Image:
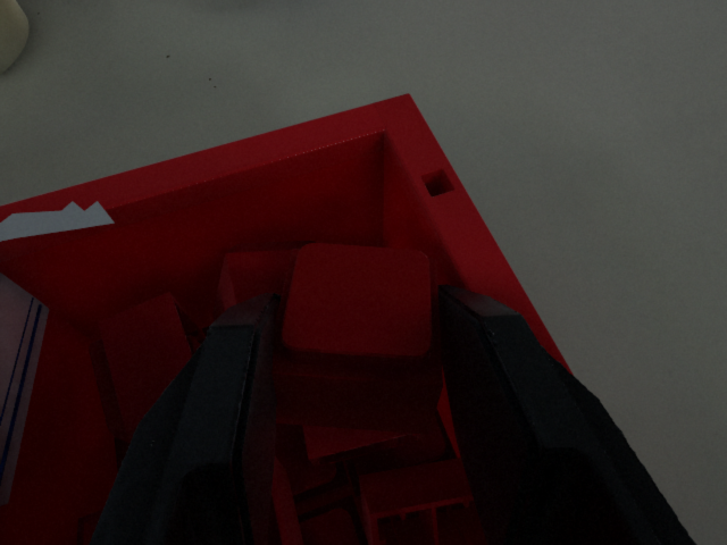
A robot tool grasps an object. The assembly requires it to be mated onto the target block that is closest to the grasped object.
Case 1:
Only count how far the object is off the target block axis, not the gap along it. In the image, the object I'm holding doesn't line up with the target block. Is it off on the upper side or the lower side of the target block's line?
upper
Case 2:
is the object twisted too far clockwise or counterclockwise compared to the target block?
clockwise
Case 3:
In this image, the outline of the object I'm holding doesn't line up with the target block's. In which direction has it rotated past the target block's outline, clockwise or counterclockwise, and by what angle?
Clockwise, 17°.
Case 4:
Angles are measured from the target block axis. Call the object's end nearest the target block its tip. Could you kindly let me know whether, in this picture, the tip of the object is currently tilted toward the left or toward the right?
The tip is tilted toward the left.
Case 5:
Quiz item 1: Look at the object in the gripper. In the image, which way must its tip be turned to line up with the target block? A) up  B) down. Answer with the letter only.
A
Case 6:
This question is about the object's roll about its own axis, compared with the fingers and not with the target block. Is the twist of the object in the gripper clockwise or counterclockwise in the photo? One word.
clockwise
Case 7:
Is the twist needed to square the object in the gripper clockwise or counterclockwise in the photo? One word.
counterclockwise
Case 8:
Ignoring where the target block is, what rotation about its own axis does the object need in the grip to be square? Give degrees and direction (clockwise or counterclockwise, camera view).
8° counterclockwise
